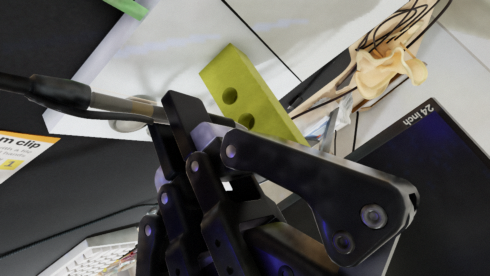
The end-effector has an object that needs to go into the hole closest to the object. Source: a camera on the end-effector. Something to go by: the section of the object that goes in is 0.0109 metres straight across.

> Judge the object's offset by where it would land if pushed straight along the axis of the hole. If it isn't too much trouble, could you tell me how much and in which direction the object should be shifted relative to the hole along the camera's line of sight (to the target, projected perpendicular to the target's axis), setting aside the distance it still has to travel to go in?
2.7 mm away from the camera
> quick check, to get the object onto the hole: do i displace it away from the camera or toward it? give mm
away from the camera, 2.7 mm
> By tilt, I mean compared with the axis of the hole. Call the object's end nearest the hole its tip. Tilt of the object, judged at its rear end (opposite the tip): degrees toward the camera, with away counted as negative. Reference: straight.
-12°
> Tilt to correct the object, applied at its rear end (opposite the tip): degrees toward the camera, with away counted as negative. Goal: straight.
12°
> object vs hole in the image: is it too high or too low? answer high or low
low
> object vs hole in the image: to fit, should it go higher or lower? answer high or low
high
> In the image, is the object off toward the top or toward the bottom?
Bottom
